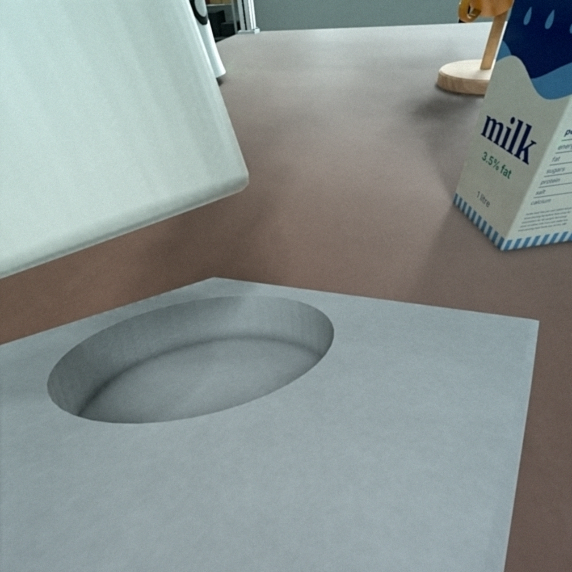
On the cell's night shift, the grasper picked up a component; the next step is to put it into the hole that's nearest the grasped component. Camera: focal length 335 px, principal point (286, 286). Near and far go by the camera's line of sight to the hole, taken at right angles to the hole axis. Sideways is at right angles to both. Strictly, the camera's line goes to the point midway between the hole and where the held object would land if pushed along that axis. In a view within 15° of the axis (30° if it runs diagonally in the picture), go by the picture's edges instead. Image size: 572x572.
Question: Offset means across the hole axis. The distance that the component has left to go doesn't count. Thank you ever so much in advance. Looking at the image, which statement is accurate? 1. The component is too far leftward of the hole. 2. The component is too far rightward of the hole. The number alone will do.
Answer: 1
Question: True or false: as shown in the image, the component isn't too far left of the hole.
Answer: False
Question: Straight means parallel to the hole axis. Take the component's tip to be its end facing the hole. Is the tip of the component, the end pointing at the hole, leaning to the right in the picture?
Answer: Yes
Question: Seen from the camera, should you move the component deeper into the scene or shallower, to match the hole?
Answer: Shallower
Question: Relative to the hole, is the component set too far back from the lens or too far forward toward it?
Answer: Too far back from the lens, 15.0 mm.
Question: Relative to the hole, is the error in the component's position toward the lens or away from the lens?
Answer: Away from the lens
